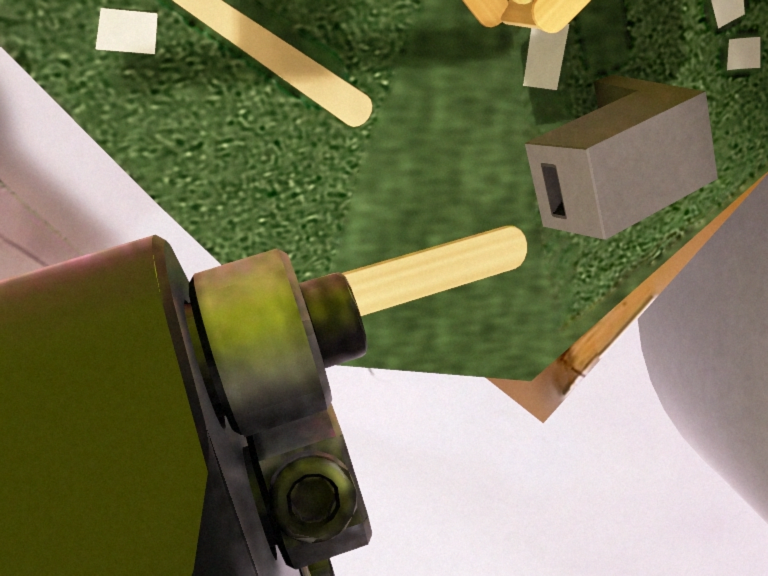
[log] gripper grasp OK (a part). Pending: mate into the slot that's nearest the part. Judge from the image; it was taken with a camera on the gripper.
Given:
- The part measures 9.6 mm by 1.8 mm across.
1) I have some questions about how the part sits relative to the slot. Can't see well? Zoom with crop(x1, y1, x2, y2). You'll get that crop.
crop(330, 100, 750, 520)
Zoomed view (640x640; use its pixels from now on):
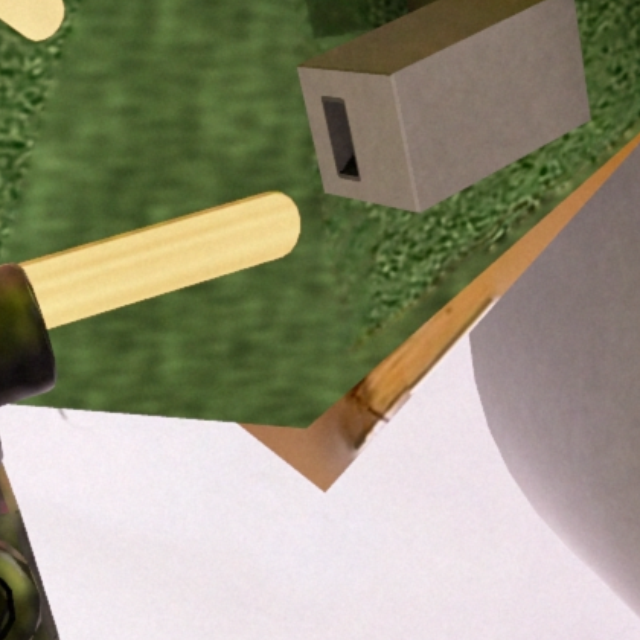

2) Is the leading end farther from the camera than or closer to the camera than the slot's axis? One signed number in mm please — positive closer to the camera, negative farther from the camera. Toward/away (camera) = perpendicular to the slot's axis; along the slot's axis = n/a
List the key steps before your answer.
Leading end at (297, 217), slot at (340, 138)
Gap along the axis ≈ 25.1 mm
Pushed straight in, it lands at (422, 152)
Its miss has a component of 66.8 px closer to the camera
Scale that way ≈ 3.95 px/mm
Offset = 66.8 / 3.95 = 16.9 mm
Answer: 16.9

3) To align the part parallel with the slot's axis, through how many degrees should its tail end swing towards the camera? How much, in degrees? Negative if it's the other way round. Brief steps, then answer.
If it were straight, the part would be seen about 57° from end-on
It's seen about 61° from end-on
Its tail end leans 61 - 57 = 4° farther from the camera, so its leading end points closer to the camera
Answer: 4

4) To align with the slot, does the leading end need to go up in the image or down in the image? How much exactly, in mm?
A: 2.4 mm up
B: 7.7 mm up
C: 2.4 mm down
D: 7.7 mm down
B

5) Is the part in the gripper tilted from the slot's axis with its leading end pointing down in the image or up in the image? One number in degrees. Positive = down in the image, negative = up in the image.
10

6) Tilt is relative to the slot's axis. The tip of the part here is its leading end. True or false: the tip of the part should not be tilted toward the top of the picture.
False

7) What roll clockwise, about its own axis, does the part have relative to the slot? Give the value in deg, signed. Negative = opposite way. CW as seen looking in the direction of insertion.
-1
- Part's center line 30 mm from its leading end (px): (110, 273)
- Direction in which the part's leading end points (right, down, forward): [0.90, -0.27, 0.33]
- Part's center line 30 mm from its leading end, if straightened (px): (129, 305)
